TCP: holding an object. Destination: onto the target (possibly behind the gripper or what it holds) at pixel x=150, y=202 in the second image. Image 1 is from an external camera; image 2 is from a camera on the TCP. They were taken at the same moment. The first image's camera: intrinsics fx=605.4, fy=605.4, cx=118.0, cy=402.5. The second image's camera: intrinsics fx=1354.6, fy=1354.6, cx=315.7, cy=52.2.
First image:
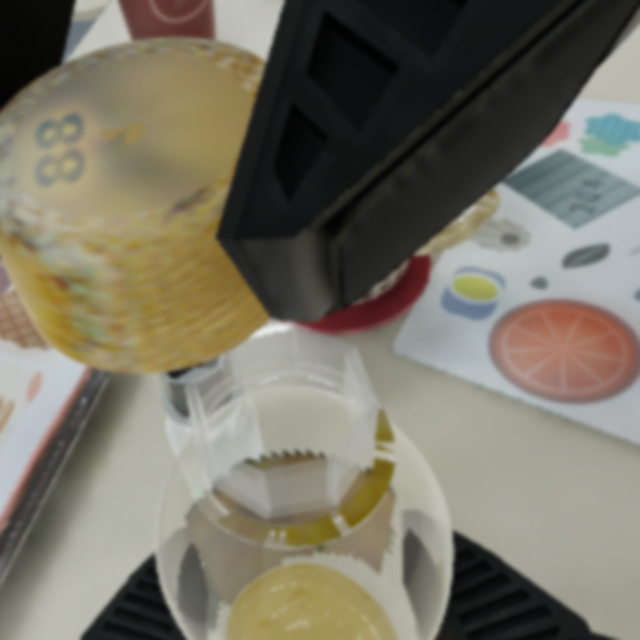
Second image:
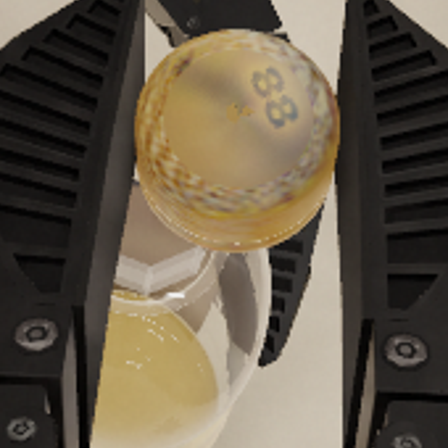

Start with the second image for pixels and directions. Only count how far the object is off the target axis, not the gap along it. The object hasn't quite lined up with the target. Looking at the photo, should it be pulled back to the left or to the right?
It should be pulled back to the left.
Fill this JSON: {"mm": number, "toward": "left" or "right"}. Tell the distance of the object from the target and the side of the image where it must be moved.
{"mm": 12, "toward": "left"}
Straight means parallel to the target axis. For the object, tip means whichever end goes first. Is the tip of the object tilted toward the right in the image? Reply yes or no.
yes
